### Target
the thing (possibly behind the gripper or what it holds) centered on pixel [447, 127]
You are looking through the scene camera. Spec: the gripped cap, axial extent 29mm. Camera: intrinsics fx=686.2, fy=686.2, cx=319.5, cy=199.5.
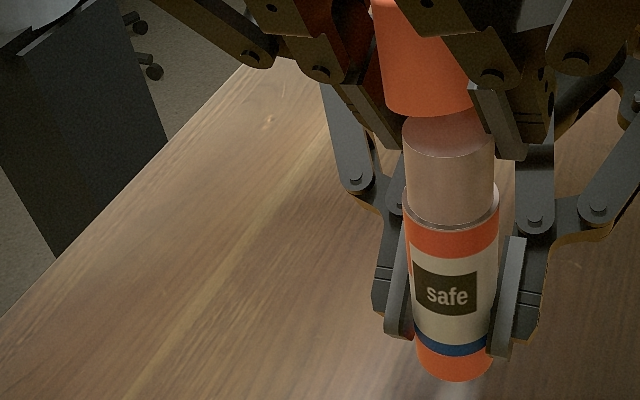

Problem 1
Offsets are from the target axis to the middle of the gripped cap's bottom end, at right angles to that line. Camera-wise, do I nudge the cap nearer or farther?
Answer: nearer

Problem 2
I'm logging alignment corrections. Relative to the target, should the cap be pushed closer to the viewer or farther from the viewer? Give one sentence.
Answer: It should be pushed closer to the viewer.

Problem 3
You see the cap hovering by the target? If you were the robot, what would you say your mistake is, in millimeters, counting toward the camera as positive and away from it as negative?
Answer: -6 mm

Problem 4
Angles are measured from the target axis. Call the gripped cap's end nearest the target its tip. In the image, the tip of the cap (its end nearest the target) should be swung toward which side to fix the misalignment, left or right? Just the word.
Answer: left

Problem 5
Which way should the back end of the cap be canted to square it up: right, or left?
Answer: It should be canted right.

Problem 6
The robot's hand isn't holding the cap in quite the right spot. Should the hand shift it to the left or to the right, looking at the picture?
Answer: It should shift it to the right.

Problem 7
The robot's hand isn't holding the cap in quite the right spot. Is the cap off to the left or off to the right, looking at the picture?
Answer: It's off to the left.

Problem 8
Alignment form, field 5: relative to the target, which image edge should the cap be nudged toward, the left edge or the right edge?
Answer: Right edge

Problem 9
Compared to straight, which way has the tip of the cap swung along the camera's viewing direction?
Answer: Toward the camera

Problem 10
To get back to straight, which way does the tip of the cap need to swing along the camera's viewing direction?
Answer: Away from the camera

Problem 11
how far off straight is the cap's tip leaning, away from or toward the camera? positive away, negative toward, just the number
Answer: -11°
